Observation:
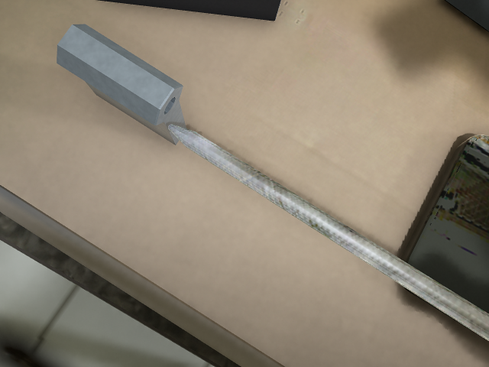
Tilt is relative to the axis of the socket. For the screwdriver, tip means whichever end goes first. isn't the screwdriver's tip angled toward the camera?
no
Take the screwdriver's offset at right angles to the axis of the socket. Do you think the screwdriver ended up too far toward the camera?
No
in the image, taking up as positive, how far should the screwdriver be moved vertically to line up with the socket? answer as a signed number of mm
+5.4 mm
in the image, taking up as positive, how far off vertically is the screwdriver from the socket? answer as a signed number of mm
-5.4 mm
